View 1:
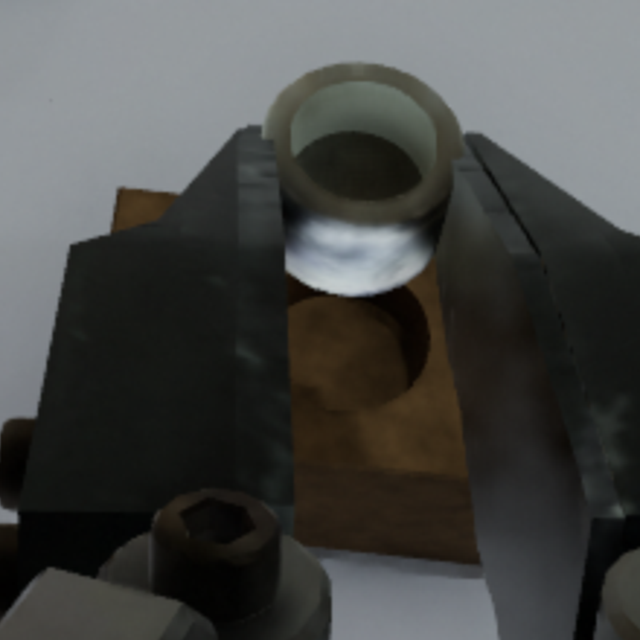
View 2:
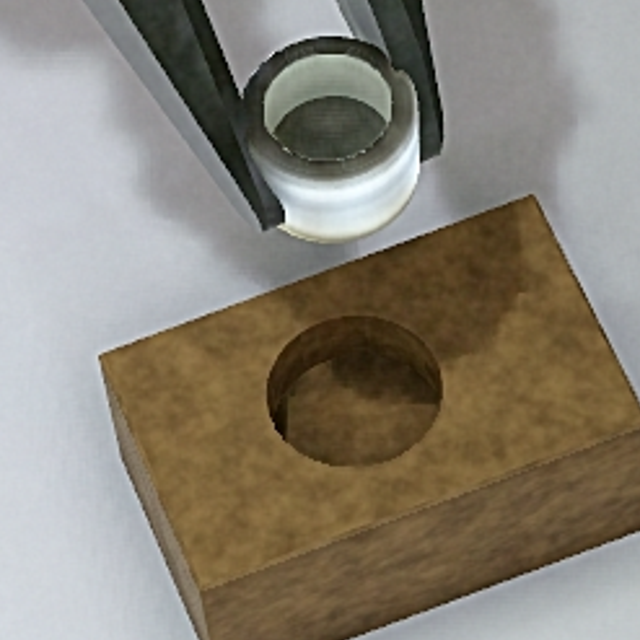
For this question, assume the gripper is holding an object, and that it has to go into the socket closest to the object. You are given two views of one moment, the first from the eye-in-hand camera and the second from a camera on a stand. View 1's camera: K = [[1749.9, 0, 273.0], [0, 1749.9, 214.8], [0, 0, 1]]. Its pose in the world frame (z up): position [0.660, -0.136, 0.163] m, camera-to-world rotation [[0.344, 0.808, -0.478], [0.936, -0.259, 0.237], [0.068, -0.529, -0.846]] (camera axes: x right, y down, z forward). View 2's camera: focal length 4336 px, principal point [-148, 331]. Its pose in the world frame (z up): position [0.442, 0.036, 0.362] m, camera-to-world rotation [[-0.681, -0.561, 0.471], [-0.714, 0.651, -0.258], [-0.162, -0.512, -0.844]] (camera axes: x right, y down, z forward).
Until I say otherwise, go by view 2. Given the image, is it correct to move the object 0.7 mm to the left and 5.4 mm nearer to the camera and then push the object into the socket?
Yes. It's already straight, so go ahead.
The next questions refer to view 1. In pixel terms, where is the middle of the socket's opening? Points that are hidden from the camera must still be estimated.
[344, 333]
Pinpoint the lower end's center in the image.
[348, 225]
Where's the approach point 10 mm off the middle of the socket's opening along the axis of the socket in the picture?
[356, 279]
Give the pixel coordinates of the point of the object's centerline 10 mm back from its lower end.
[361, 152]
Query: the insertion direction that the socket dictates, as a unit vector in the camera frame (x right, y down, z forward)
[-0.07, 0.53, 0.85]
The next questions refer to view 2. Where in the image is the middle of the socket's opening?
[354, 390]
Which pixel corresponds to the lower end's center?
[335, 180]
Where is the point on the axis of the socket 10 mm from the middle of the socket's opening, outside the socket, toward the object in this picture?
[346, 334]
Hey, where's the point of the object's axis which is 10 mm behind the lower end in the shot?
[328, 117]
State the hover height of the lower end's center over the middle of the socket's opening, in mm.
26.7
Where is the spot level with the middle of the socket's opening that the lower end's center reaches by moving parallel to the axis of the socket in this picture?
[355, 338]
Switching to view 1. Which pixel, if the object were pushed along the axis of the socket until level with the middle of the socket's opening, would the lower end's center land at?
[318, 379]
